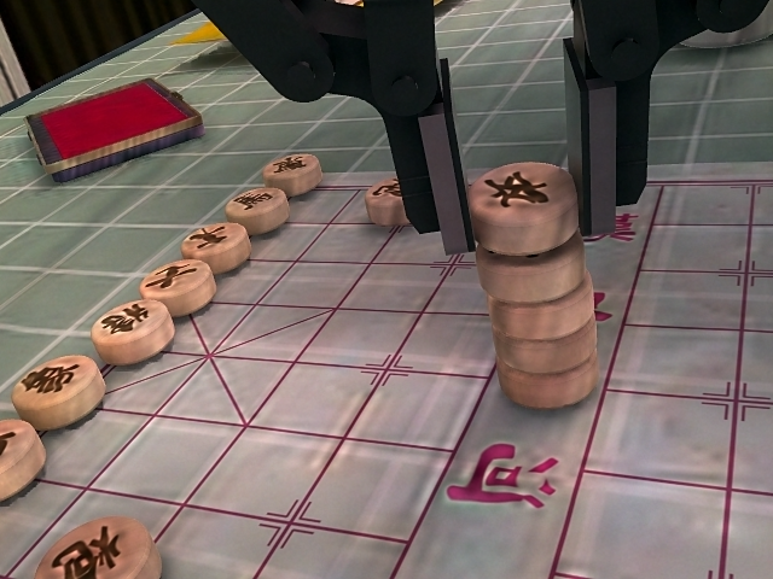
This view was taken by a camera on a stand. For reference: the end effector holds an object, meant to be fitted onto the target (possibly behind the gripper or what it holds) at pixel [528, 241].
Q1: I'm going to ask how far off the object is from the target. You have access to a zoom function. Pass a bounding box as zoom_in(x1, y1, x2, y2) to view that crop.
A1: zoom_in(420, 140, 640, 360)
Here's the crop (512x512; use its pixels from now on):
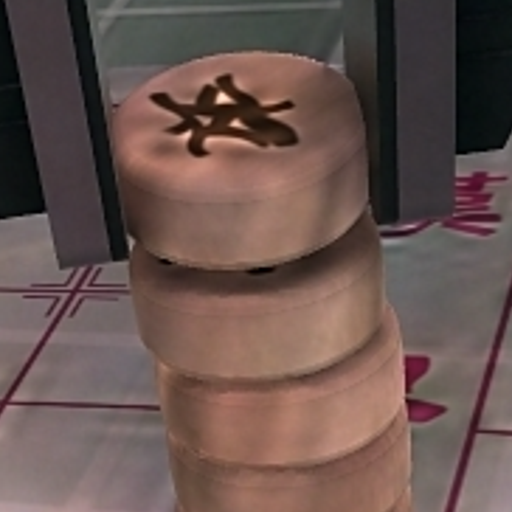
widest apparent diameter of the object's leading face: 257 px
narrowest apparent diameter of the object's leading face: 144 px

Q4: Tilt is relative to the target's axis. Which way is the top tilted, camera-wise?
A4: Toward the camera.

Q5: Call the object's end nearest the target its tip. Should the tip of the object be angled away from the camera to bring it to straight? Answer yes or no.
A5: no
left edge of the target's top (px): (126, 254)
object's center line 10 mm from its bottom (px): (234, 113)

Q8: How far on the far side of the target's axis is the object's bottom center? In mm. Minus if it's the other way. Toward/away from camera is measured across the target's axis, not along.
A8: -0.2
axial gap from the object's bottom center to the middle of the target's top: 4.4 mm
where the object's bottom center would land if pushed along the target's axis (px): (248, 238)
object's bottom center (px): (243, 199)
